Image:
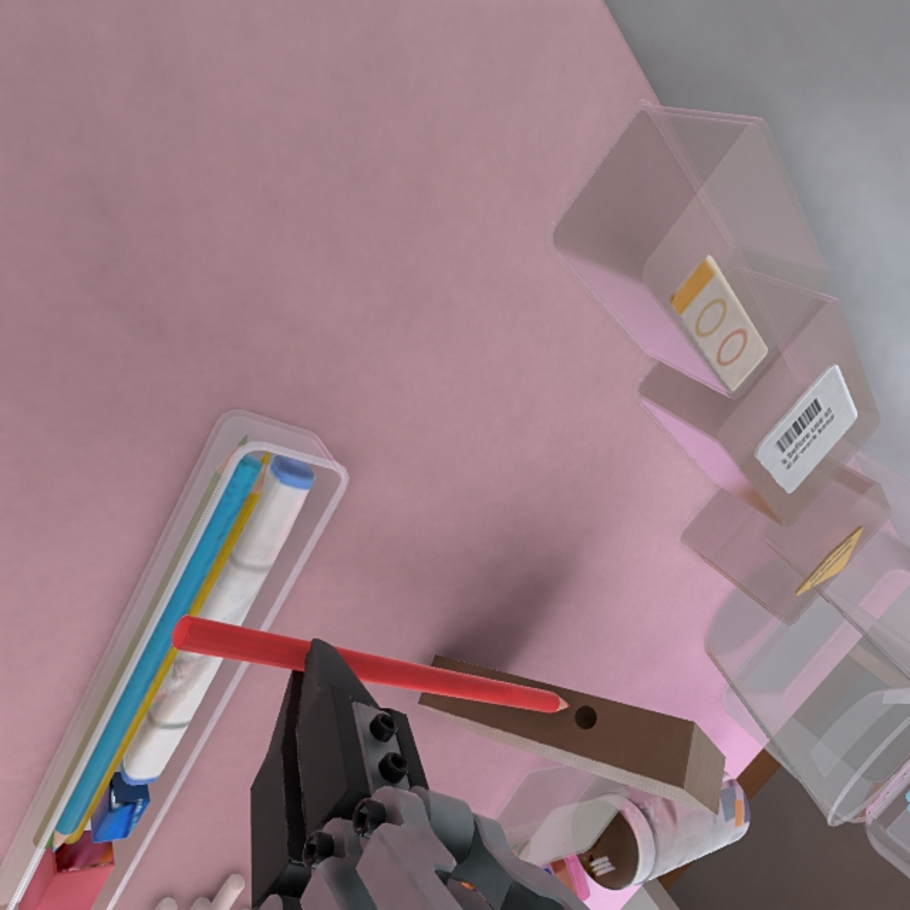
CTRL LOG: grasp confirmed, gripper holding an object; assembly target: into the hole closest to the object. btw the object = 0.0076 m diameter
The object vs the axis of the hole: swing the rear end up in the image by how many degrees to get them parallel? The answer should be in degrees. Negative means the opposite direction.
8

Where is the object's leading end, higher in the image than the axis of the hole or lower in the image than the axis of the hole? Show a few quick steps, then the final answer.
Leading end at (569, 705), hole at (585, 717)
Gap along the axis ≈ 6.6 mm
Pushed straight in, it lands at (575, 710)
Its miss has a component of 8.7 px up in the image
Scale that way ≈ 2.6 px/mm
Offset = 8.7 / 2.6 = 3.3 mm
=> higher

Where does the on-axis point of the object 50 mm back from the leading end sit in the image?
(495, 691)

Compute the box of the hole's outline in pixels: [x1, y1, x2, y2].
[574, 705, 596, 729]

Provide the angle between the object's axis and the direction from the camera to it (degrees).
30 degrees

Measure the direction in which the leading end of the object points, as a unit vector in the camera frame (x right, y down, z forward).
[0.63, 0.36, 0.69]

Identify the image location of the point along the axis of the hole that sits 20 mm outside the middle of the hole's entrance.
(567, 703)

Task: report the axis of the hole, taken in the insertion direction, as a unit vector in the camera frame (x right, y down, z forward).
[0.48, 0.54, 0.69]

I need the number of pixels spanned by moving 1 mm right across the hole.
2.4

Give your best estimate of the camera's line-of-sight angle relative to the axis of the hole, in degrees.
23 degrees

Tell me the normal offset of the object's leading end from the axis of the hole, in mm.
5.3 mm

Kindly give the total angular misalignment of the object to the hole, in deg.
13 degrees
